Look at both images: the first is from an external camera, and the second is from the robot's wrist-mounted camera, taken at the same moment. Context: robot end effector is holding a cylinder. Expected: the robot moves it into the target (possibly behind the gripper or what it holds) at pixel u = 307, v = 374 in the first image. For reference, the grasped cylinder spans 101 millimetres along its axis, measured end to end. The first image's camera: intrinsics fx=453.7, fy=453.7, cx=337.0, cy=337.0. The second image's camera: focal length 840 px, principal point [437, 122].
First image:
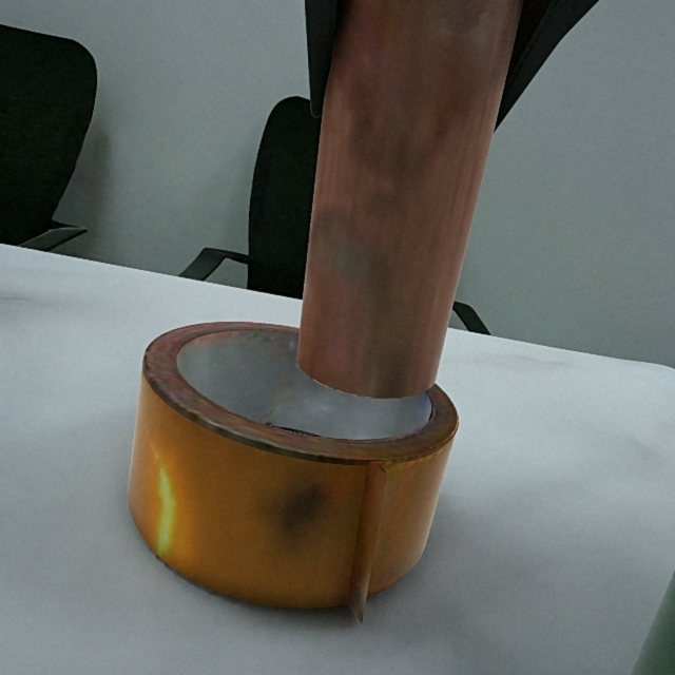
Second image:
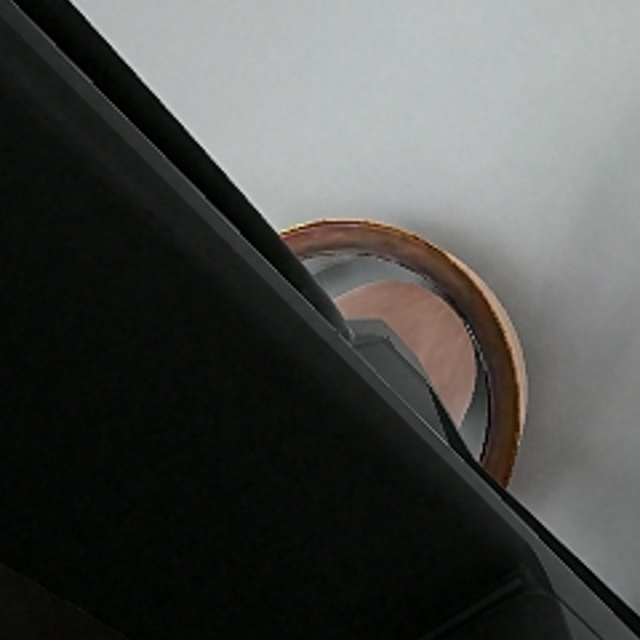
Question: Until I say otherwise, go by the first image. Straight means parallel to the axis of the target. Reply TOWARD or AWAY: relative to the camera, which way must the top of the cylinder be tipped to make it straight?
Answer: AWAY
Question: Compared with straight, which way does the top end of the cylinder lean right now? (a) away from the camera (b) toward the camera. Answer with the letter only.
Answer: b
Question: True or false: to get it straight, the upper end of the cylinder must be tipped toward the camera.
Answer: False
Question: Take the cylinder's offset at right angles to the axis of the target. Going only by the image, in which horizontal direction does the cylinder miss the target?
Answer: Rightward
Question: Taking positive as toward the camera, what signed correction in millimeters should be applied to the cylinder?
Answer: +4.6 mm
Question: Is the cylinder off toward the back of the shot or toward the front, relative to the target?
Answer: Toward the back
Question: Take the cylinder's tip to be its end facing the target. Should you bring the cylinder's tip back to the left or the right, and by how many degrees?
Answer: The left, 5°
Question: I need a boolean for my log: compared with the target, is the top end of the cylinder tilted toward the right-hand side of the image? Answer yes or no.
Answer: no
